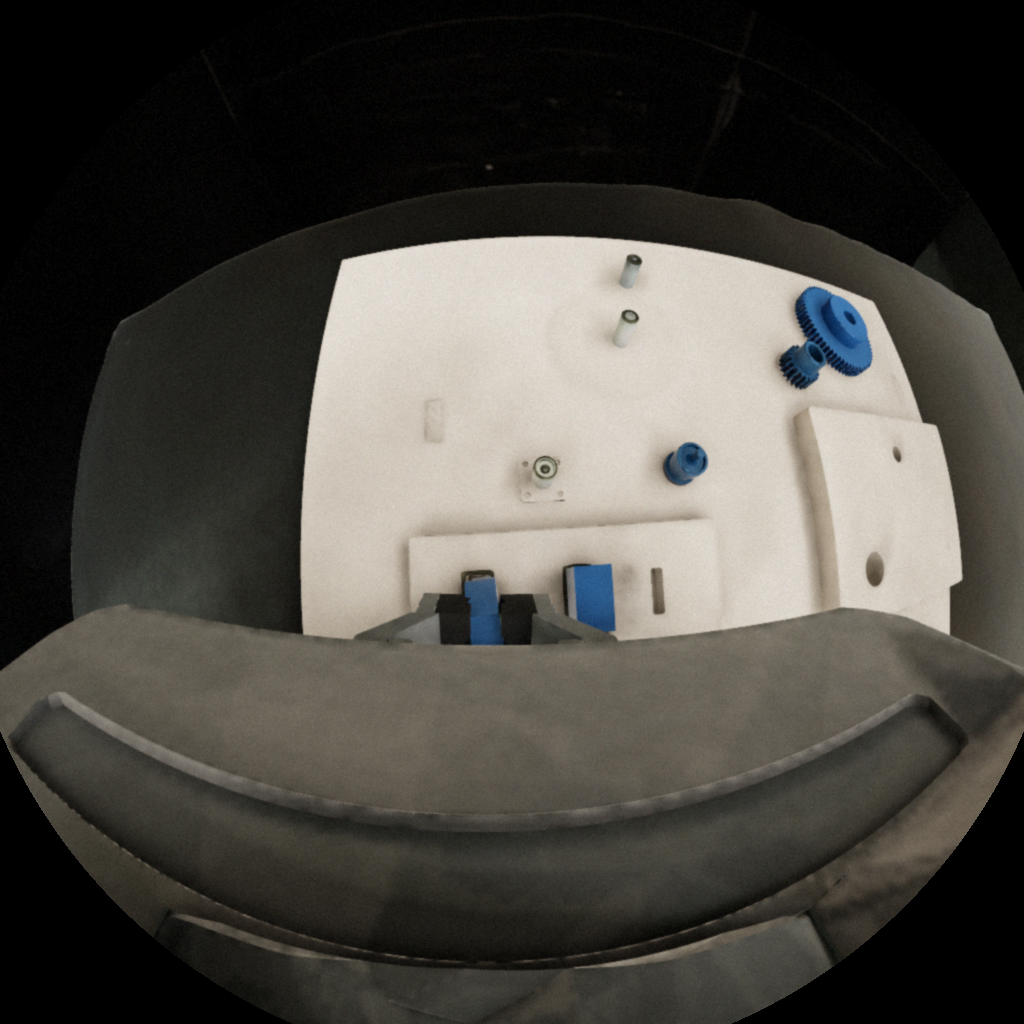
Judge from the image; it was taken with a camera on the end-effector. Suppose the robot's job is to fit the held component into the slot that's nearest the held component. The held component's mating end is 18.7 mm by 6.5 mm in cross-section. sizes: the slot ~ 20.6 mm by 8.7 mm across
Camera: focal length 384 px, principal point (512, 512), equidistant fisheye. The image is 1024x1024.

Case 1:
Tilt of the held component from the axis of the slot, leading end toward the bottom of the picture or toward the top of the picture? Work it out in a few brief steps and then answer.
Leading end at (486, 603)
20 mm back along its center line: (485, 623)
If it were straight, that would be at (480, 607)
The difference has a component of 16.8 px toward the bottom of the picture
At about 3.43 px/mm, that's 16.8 / 3.43 = 4.9 mm
Its rear end leans asin(4.9 / 20) = 14° that way, so its leading end points toward the top of the picture
Answer: Up

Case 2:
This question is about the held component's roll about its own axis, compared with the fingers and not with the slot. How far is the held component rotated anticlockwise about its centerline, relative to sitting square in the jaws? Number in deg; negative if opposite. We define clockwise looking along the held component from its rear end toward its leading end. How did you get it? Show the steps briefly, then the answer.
Across its leading end, its midline runs from (476, 604) to (495, 601)
Square in the fingers, that would run from (476, 603) to (495, 603)
So it's rolled about 10° anticlockwise
Answer: 10

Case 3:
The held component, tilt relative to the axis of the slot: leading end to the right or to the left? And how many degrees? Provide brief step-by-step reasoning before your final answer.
Leading end at (486, 603)
20 mm back along its center line: (485, 623)
If it were straight, that would be at (480, 607)
The difference has a component of 4.6 px to the right
At about 3.47 px/mm, that's 4.6 / 3.47 = 1.3 mm
Its rear end leans asin(1.3 / 20) = 4° that way, so its leading end points to the left
Answer: Left, 4°

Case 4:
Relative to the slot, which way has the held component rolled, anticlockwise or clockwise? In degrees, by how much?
Anticlockwise, 6°

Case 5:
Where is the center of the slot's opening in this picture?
(478, 604)

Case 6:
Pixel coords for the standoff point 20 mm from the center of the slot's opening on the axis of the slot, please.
(472, 608)

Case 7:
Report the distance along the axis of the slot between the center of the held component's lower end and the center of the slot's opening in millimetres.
Hard to tell when looking along the axis: probably 0 to 14 mm. A look from the side would settle it.

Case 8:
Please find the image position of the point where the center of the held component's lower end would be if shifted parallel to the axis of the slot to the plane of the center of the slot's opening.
(486, 602)
